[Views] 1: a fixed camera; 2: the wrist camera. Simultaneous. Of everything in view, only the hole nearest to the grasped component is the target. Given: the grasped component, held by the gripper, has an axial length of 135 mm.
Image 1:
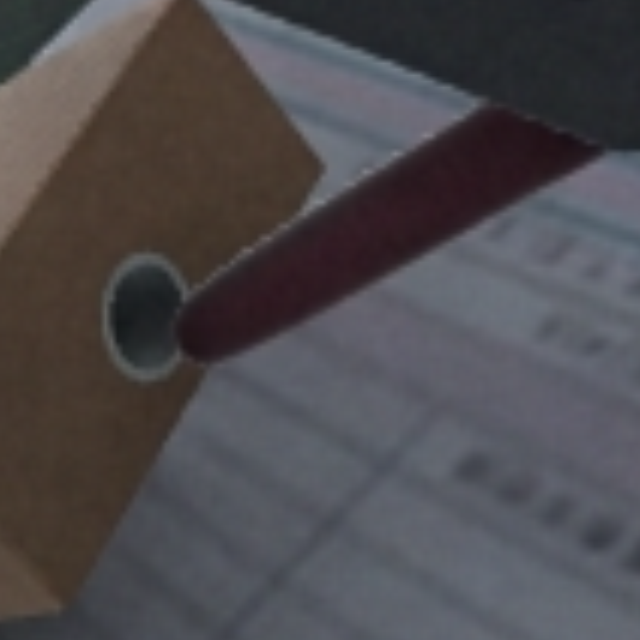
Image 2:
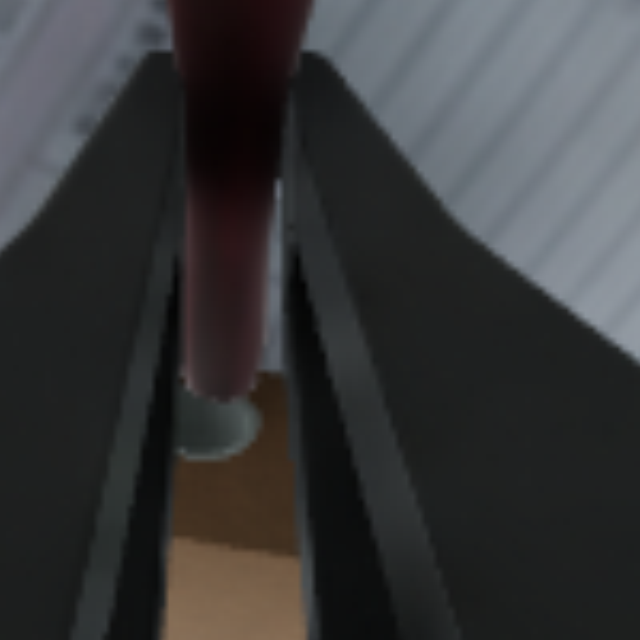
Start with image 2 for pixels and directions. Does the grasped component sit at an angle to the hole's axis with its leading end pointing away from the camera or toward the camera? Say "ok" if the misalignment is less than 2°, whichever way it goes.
Away
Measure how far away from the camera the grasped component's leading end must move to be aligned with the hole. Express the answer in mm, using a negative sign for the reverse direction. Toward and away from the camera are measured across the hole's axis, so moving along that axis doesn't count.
-2.2
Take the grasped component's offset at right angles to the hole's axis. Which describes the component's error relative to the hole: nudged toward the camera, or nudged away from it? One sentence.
It's nudged away from the camera.
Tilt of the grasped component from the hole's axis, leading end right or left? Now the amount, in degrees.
0.3° left
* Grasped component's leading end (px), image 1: x=192, y=336
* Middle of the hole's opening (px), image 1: x=147, y=316
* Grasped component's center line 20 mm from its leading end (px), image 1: x=344, y=245
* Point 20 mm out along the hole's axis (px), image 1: x=327, y=254
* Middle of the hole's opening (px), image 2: x=201, y=421
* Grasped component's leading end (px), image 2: x=219, y=385
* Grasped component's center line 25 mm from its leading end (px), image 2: x=224, y=290
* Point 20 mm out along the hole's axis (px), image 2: x=203, y=317
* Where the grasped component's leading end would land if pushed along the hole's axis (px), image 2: x=219, y=405
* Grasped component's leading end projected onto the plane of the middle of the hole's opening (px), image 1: x=157, y=347
